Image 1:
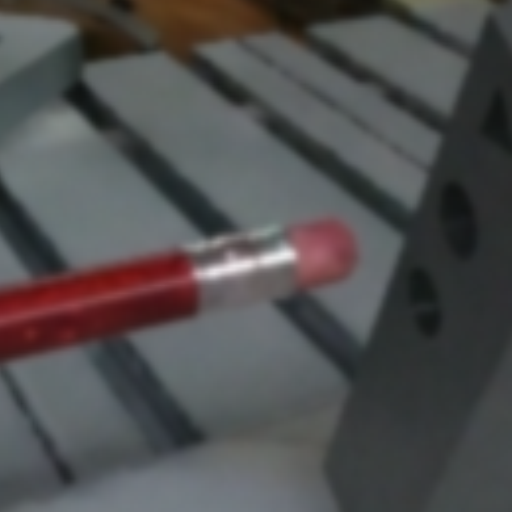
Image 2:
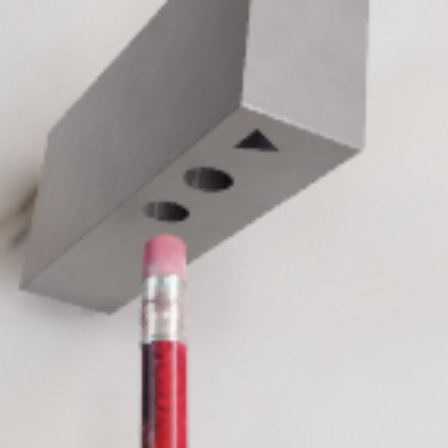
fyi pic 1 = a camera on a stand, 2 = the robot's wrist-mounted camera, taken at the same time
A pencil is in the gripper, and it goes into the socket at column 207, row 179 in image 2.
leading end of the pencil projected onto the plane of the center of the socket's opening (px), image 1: (430, 229)
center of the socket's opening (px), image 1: (457, 221)
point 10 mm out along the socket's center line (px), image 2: (202, 232)
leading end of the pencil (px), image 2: (164, 242)
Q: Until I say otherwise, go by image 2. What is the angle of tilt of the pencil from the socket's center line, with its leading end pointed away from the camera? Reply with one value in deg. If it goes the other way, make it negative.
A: 3
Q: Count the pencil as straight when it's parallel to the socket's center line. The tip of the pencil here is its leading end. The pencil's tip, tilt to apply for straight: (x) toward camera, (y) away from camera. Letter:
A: x
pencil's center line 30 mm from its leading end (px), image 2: (164, 412)
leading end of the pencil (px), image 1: (344, 247)
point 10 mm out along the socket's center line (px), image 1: (375, 238)
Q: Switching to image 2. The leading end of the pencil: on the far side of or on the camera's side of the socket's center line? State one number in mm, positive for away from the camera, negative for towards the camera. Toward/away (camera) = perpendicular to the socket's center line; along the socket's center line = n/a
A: 4.1
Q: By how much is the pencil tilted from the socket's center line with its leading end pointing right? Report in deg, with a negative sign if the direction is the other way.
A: -6
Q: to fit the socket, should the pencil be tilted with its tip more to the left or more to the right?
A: right
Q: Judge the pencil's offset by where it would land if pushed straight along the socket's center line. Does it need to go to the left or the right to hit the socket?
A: right
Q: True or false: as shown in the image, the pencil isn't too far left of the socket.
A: False
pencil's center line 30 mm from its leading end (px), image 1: (86, 305)
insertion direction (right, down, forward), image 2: [0.11, -0.88, 0.46]
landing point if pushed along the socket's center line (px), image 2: (171, 186)
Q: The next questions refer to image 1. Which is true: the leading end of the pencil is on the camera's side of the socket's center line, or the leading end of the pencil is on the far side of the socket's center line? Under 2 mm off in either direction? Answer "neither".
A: far side
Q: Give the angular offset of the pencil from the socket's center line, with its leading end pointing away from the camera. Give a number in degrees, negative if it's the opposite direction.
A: 7
